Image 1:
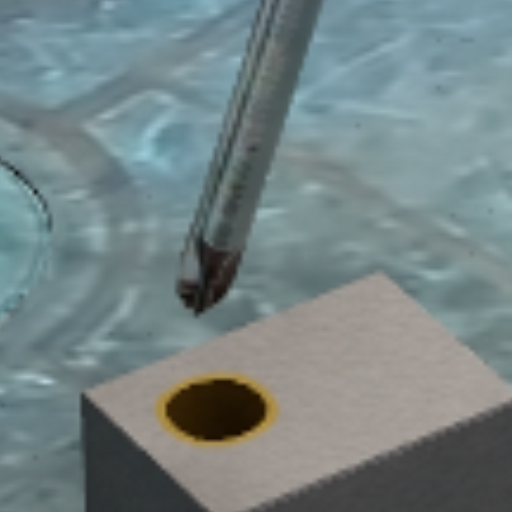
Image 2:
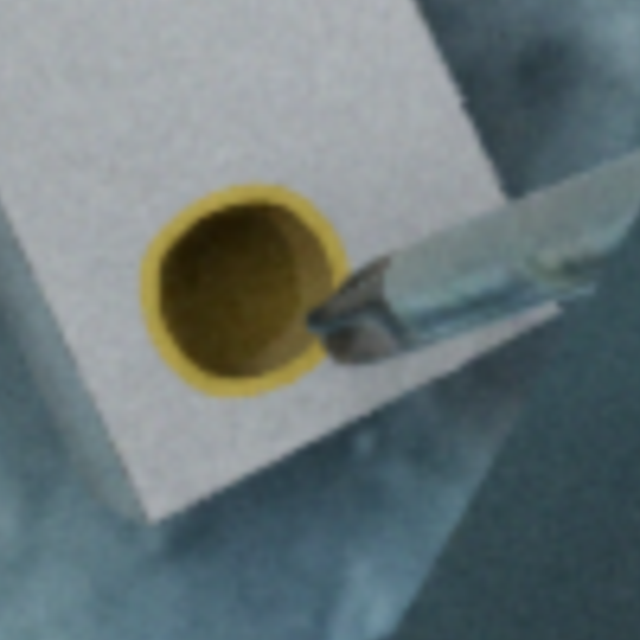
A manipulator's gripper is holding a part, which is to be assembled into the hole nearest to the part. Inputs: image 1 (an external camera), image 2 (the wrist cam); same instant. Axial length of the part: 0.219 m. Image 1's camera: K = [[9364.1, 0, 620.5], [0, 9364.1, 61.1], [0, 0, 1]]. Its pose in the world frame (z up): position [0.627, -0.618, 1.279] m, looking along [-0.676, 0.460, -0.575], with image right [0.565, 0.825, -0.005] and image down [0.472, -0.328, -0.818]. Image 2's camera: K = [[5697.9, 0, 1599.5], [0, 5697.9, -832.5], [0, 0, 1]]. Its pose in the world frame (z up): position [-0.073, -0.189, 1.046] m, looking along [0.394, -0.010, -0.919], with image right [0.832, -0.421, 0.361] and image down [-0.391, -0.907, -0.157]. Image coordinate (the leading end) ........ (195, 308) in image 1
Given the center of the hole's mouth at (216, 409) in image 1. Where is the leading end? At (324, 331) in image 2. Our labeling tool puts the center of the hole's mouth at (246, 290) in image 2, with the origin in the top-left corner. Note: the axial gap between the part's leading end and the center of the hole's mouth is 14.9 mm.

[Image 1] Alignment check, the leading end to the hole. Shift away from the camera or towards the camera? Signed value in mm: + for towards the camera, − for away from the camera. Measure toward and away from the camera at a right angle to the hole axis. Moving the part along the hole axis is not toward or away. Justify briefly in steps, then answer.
Leading end at (195, 308), hole at (216, 409)
Gap along the axis ≈ 14.9 mm
Pushed straight in, it lands at (199, 425)
Its miss has a component of 14.8 px towards the camera
Scale that way ≈ 5.88 px/mm
Offset = 14.8 / 5.88 = 2.5 mm
Answer: -2.5
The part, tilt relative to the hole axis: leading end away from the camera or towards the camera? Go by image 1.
away
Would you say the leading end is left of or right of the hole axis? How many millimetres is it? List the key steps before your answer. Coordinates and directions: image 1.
Leading end at (195, 308), hole at (216, 409)
Gap along the axis ≈ 14.9 mm
Pushed straight in, it lands at (199, 425)
Its miss has a component of 17.3 px left
Scale that way ≈ 9.72 px/mm
Offset = 17.3 / 9.72 = 1.8 mm
Answer: 1.8 mm left
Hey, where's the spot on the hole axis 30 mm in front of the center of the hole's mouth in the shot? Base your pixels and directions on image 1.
(207, 173)
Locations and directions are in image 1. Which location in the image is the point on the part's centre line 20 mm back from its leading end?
(232, 189)
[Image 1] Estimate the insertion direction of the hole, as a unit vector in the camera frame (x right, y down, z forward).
[0.00, 0.82, 0.58]
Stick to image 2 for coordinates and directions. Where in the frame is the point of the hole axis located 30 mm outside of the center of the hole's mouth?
(324, 303)
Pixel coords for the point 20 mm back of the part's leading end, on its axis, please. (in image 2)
(487, 269)
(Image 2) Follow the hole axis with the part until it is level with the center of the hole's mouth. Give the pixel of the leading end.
(285, 323)
